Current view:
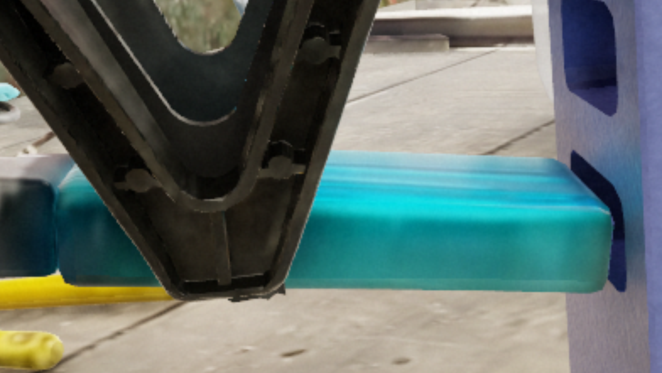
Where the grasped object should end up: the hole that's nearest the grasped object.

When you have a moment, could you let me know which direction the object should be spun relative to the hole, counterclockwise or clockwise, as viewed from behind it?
Counterclockwise
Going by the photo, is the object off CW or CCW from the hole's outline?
It's off 2° CW.
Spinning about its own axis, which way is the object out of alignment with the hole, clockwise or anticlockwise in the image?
It's out clockwise.
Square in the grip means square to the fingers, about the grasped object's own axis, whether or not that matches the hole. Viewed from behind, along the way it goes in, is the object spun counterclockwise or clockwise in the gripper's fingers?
counterclockwise
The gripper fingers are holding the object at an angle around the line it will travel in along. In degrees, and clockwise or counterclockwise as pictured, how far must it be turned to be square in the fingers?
9 degrees, clockwise
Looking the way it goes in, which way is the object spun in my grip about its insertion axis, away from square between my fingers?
Counterclockwise
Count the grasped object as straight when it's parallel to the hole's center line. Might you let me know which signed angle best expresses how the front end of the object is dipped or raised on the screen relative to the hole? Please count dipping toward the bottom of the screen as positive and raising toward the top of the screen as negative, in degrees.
+6°
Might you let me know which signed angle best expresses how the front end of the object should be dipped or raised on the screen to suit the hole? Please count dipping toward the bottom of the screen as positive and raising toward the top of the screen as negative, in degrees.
-6°
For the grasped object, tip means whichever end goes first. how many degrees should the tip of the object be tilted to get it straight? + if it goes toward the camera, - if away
+6°
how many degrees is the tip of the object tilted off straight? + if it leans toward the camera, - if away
-6°
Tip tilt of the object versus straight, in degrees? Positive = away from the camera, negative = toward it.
+6°
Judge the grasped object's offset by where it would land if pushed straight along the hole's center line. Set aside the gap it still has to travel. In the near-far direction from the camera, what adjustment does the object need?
Move it farther from the camera.
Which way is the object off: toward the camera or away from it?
Toward the camera, 2 mm.
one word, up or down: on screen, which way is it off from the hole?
down
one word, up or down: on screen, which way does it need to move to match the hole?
up
